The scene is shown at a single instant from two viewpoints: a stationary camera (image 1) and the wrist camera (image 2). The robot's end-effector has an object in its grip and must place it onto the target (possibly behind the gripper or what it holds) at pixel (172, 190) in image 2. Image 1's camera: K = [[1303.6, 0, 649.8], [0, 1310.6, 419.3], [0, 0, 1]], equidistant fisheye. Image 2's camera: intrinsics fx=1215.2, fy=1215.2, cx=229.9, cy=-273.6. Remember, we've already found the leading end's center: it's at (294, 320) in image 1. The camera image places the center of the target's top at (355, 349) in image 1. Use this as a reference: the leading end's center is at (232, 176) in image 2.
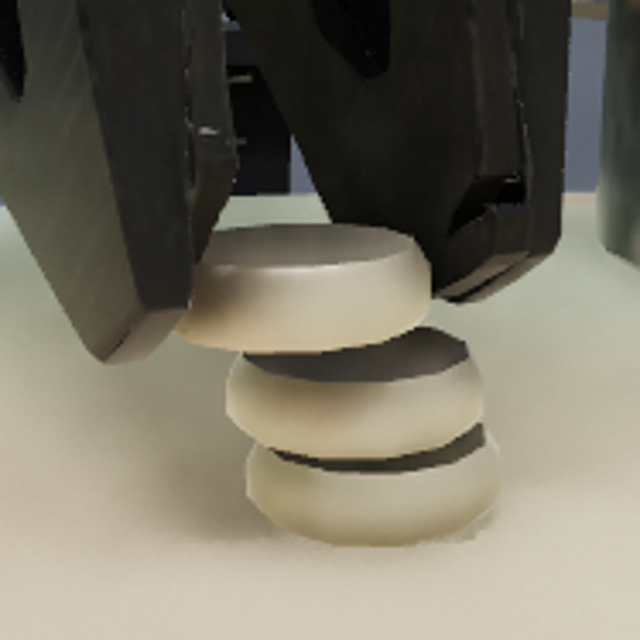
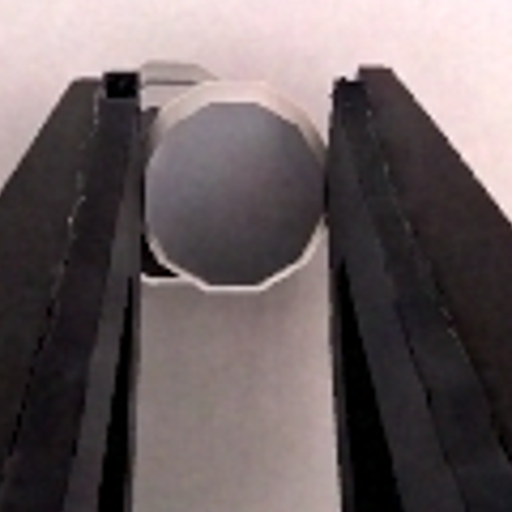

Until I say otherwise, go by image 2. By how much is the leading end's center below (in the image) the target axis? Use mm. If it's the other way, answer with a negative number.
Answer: -2
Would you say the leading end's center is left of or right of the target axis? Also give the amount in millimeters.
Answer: Right, 5 mm
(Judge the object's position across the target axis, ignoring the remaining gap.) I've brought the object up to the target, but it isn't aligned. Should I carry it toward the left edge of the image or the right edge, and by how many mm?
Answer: The left edge, 5 mm
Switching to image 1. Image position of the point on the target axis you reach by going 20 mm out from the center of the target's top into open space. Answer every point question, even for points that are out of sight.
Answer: (362, 20)
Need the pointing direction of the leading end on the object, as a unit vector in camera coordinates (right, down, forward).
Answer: [-0.05, 0.95, 0.30]
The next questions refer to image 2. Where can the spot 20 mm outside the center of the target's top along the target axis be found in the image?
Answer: (161, 272)
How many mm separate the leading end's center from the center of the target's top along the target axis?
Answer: 3 mm
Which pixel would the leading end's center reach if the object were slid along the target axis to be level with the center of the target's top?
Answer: (232, 167)
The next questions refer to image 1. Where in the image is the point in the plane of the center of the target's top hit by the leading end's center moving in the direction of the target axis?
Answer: (295, 368)
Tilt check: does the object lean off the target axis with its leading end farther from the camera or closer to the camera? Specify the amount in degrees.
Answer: Closer, 1°
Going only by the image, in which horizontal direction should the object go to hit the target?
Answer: Rightward
